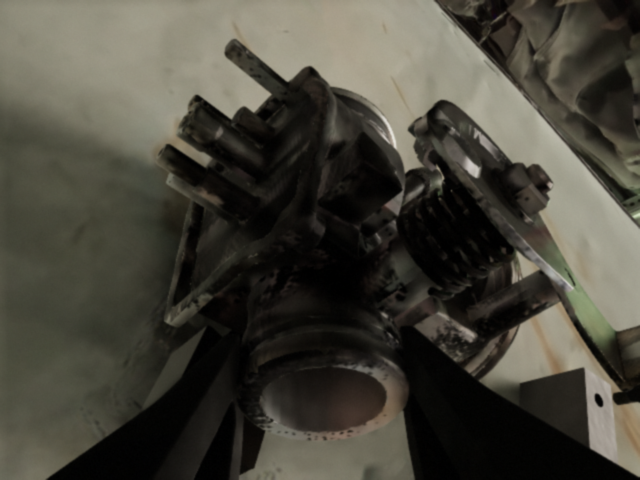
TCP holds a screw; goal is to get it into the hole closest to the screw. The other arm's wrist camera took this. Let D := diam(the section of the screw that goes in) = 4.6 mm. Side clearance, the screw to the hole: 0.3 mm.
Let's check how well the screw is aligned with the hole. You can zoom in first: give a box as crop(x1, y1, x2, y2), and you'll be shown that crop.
crop(540, 360, 640, 460)
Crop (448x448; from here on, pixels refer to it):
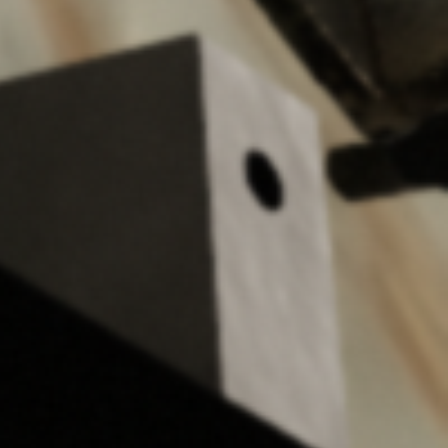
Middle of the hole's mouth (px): [263, 180]
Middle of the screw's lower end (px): [339, 175]
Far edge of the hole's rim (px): [280, 177]
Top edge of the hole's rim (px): [252, 149]
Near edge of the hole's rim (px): [247, 183]
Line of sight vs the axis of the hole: 61 deg
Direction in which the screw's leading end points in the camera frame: [-0.50, 0.39, 0.77]
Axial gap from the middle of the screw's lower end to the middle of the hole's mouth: 7 mm
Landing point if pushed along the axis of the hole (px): [257, 190]
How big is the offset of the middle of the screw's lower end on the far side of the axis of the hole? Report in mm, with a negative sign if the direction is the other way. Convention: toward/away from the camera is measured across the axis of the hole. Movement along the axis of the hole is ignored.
-2
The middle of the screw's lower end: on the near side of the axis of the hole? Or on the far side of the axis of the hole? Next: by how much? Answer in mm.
2 mm to the near side
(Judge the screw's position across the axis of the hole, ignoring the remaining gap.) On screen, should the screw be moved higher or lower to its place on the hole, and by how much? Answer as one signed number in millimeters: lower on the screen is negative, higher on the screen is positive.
+1 mm
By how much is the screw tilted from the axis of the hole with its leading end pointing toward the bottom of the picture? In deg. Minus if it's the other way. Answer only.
-2
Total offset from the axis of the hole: 2 mm
